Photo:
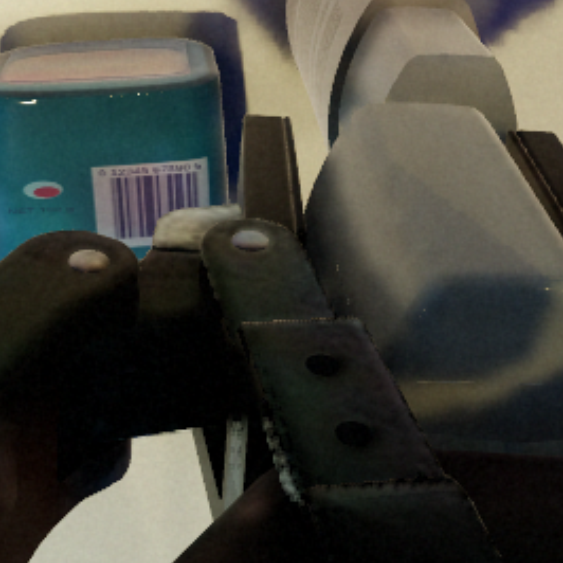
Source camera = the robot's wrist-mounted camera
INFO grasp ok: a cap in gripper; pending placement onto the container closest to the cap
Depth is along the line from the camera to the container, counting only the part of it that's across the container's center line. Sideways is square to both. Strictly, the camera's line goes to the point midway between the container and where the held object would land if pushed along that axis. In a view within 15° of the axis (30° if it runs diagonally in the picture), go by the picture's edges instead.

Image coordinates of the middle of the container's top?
(440, 171)
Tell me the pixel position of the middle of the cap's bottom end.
(401, 253)
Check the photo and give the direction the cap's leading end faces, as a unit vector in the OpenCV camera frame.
[-0.04, -0.36, 0.93]
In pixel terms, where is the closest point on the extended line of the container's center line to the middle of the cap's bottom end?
(484, 250)
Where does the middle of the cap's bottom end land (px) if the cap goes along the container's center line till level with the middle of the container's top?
(369, 174)
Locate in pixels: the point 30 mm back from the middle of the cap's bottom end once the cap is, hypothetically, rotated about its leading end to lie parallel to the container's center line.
(453, 386)
